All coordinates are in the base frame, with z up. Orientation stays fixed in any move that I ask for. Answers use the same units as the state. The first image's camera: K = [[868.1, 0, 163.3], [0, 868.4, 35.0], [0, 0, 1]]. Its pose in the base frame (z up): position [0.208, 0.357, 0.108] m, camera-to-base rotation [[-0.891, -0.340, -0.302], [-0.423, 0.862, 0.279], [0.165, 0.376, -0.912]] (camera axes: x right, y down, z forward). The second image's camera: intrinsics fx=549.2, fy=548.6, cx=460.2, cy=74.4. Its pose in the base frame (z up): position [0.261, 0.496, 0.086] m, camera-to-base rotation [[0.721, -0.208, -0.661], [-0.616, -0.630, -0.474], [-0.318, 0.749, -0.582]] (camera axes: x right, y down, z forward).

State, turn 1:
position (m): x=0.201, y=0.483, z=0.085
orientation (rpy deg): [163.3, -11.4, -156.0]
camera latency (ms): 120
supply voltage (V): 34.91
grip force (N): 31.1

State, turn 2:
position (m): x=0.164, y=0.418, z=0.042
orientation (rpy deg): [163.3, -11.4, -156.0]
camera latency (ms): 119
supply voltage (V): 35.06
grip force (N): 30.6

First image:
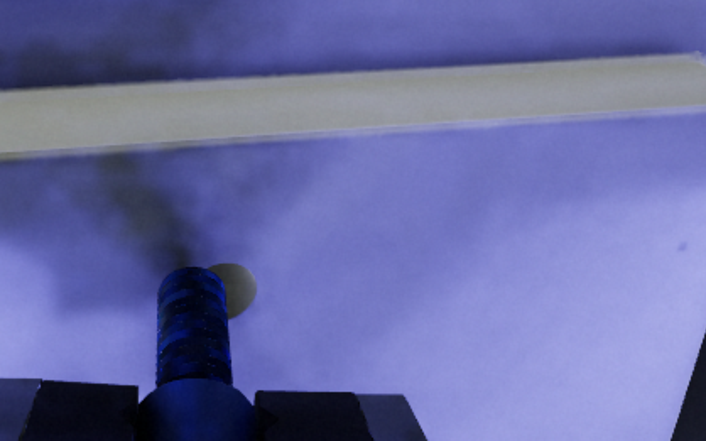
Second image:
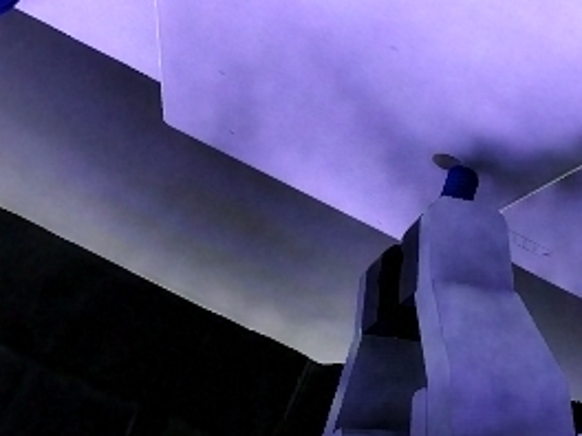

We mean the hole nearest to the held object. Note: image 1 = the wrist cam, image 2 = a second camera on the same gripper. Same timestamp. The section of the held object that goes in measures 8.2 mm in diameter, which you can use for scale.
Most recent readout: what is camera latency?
119 ms
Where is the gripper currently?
x=0.164, y=0.418, z=0.042
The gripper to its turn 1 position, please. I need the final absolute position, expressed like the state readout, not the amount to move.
x=0.201, y=0.483, z=0.085
